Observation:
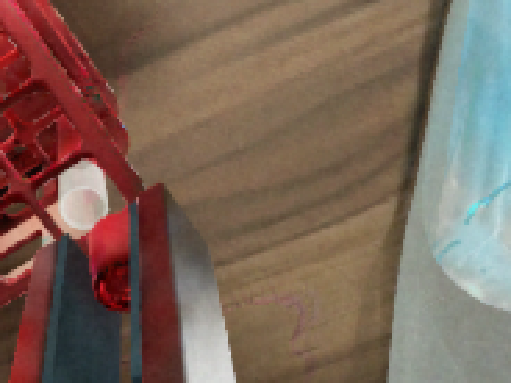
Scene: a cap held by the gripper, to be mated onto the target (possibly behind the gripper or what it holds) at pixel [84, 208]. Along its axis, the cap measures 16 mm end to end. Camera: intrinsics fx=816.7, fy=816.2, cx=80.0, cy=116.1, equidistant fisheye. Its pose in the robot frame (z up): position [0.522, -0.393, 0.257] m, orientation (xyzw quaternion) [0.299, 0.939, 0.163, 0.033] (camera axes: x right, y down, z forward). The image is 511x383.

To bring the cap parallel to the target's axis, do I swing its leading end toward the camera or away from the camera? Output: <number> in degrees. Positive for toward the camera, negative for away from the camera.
-11
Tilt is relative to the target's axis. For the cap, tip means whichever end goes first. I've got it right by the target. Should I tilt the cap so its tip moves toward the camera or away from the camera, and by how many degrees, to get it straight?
Tip away from the camera, 11°
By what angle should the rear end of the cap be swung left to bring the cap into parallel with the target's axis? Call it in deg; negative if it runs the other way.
-2
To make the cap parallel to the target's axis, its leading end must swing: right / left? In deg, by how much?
2° left
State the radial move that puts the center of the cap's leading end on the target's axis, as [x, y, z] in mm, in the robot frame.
[5.7, -5.1, 0.0]
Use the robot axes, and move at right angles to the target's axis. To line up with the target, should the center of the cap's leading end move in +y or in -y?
-y
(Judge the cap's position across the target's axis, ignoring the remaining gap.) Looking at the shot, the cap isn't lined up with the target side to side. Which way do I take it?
Left
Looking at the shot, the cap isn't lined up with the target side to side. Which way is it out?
Right
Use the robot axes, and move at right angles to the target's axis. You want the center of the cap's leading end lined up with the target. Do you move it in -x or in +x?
+x
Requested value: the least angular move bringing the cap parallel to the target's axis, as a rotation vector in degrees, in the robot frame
[9, -7, 0]
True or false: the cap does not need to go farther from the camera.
True
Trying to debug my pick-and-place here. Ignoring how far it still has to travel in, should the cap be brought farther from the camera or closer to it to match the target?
Closer
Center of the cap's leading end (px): [122, 237]
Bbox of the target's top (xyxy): [59, 185, 108, 230]
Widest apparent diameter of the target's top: 50 px
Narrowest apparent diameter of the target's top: 45 px
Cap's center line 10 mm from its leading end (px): [125, 268]
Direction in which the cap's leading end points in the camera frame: [-0.03, -0.51, 0.86]
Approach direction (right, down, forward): [-0.04, -0.33, 0.94]
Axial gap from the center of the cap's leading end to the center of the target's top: 13.1 mm
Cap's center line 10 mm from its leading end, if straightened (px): [126, 260]
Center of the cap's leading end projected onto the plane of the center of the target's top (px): [117, 211]
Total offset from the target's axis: 7.7 mm
